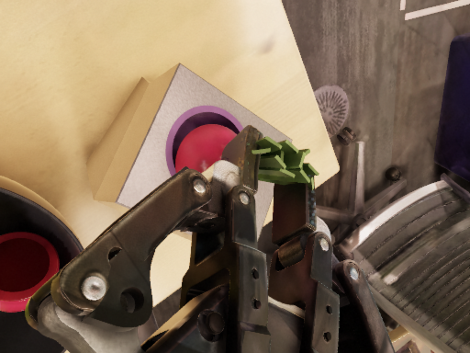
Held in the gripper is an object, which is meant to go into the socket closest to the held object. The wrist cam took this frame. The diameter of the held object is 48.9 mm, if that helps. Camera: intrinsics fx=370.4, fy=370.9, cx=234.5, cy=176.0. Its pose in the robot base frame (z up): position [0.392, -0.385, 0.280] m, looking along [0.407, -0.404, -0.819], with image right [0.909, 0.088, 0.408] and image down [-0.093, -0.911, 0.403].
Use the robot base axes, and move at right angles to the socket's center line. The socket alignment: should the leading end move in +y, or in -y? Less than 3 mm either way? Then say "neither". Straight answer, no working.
+y
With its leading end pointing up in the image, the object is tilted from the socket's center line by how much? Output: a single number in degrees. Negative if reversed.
+1
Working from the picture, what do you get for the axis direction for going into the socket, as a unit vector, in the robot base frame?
[-0.15, -0.41, -0.90]
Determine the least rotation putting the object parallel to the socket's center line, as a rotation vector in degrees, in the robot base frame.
[-1, 2, -1]
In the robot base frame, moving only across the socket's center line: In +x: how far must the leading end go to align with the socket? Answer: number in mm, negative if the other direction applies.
-0.3
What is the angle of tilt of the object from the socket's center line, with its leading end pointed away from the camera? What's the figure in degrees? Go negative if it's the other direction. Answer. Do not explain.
+2
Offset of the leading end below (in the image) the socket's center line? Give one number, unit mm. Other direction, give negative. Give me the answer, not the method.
+7.1
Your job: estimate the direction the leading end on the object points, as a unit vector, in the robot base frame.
[-0.11, -0.40, -0.91]
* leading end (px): [213, 165]
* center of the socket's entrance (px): [211, 154]
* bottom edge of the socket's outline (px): [217, 195]
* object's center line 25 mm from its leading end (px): [235, 164]
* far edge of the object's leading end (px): [248, 160]
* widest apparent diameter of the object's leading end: 83 px
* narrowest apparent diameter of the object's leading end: 73 px
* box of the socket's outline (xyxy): [172, 111, 245, 195]
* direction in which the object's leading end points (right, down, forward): [-0.51, 0.01, 0.86]
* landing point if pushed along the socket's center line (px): [213, 165]
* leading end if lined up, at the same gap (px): [212, 153]
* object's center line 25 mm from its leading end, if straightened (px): [236, 163]
